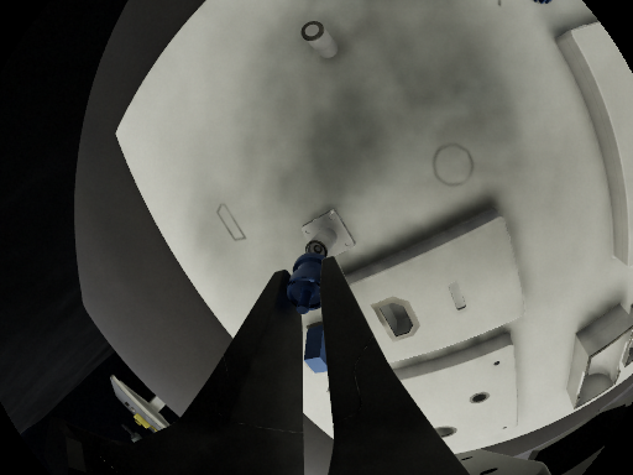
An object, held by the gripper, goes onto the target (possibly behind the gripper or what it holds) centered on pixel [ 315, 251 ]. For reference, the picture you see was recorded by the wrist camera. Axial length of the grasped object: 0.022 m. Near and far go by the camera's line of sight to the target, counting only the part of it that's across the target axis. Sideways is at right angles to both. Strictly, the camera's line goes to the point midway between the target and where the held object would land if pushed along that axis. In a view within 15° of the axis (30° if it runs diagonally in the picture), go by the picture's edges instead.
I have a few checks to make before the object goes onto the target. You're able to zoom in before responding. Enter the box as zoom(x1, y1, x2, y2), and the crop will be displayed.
zoom(240, 200, 370, 330)
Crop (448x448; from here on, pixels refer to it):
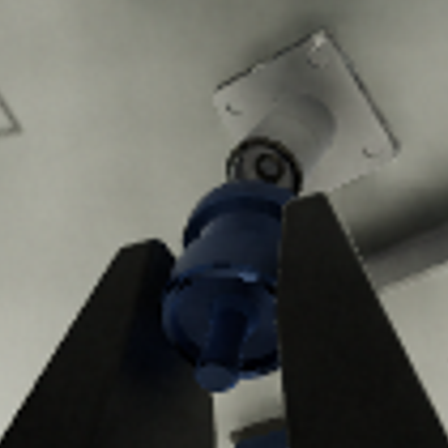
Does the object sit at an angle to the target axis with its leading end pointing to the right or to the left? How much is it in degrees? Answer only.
left, 10.0 deg
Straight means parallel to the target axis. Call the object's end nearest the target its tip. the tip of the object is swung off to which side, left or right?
left
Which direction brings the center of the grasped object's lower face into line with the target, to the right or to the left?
left
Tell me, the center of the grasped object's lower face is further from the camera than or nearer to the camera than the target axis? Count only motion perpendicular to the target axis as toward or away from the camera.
further
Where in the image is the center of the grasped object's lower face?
(255, 239)
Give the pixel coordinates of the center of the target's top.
(262, 176)
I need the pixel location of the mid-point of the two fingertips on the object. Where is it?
(234, 252)
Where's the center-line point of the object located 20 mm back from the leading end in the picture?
(220, 361)
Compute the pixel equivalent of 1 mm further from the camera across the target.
8.3
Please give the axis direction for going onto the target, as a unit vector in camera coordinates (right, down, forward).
[0.31, -0.35, 0.88]
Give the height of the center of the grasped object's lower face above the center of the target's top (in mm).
3 mm
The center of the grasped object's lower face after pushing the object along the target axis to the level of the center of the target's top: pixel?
(263, 227)
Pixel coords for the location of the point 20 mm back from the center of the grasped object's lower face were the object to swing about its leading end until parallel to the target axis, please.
(179, 347)
